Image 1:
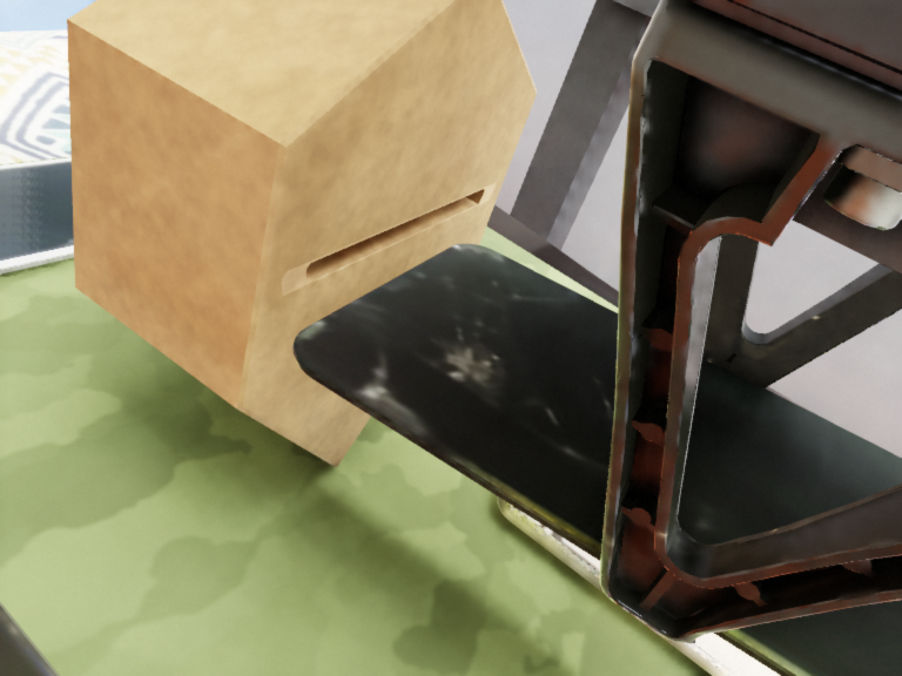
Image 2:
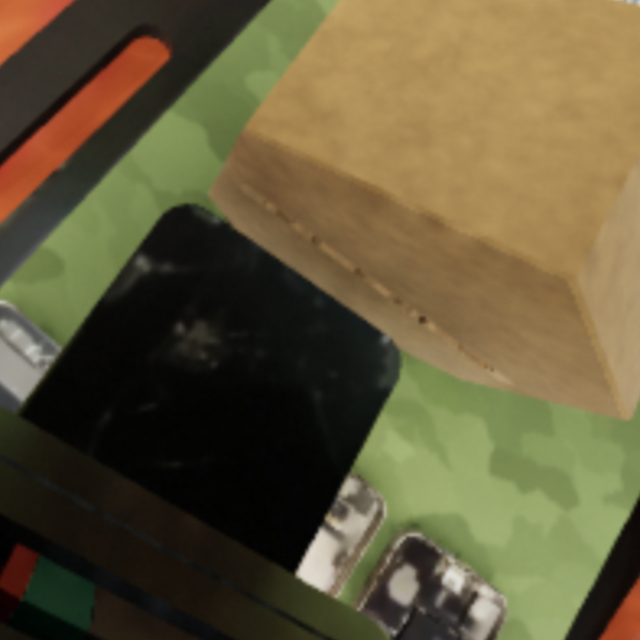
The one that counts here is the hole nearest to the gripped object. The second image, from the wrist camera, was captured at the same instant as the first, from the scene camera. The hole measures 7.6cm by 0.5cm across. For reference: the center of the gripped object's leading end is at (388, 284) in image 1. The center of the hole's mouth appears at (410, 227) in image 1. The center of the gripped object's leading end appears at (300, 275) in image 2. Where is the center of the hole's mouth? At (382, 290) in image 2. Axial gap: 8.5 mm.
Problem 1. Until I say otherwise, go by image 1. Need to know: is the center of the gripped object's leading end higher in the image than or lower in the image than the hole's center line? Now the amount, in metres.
Lower, 0.014 m
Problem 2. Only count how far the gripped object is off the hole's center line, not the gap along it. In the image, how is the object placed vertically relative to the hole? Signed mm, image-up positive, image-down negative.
-14 mm
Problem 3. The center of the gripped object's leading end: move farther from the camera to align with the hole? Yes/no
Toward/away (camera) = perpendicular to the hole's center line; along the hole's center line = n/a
Yes
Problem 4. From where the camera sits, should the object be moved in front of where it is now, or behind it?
behind
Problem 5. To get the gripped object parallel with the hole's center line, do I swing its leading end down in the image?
No
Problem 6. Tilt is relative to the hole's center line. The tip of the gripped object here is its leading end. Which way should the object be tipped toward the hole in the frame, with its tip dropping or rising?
rising
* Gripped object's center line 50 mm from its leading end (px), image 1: (591, 397)
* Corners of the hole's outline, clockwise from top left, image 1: (307, 264), (485, 188), (479, 203), (303, 285)
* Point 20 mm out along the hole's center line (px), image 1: (478, 267)
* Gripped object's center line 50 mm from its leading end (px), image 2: (190, 452)
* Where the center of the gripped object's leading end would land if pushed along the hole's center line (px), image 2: (318, 248)
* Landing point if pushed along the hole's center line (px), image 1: (358, 265)
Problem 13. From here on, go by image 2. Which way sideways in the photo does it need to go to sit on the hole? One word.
right
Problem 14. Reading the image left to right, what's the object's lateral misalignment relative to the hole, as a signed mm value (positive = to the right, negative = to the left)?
-20 mm
